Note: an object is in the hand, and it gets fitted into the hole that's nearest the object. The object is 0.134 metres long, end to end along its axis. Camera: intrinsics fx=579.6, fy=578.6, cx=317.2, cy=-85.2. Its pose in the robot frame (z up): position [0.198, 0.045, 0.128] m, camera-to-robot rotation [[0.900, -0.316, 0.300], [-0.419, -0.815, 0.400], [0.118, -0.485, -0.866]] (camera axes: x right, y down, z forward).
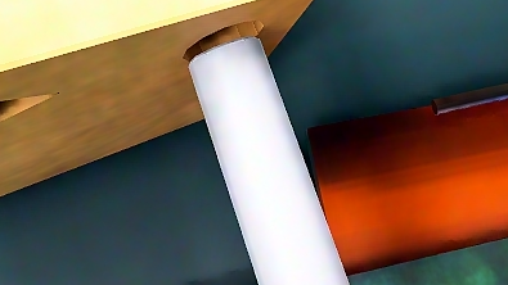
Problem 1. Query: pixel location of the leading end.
[223, 48]
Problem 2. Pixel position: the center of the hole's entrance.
[224, 41]
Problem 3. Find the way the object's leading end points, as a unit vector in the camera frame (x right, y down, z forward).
[-0.37, -0.88, 0.29]
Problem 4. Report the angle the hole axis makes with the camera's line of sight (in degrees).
74
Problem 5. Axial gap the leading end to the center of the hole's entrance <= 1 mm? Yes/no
Yes
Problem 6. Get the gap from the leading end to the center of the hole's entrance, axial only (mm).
1.0
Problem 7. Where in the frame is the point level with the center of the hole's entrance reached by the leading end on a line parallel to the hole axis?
[220, 41]
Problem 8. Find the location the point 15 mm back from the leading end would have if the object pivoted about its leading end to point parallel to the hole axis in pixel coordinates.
[266, 158]
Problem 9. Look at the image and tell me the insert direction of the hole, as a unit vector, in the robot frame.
[0.00, 1.00, 0.00]
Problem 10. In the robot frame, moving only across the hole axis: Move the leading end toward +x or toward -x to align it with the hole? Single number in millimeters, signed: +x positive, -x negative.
0.5
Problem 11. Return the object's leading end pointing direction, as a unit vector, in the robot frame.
[0.03, 0.99, 0.13]
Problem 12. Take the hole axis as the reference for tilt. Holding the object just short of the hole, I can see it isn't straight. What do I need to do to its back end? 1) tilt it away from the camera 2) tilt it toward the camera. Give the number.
2
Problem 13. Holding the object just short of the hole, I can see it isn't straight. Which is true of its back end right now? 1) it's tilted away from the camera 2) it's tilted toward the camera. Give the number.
1
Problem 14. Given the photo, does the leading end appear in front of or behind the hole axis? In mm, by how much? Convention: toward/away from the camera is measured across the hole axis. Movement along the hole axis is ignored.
0.5 mm in front
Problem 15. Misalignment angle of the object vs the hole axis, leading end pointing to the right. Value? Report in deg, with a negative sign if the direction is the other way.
2
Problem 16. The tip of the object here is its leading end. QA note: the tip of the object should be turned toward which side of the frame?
Left
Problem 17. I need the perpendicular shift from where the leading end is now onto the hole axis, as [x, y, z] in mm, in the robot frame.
[0.5, 0.0, -0.4]
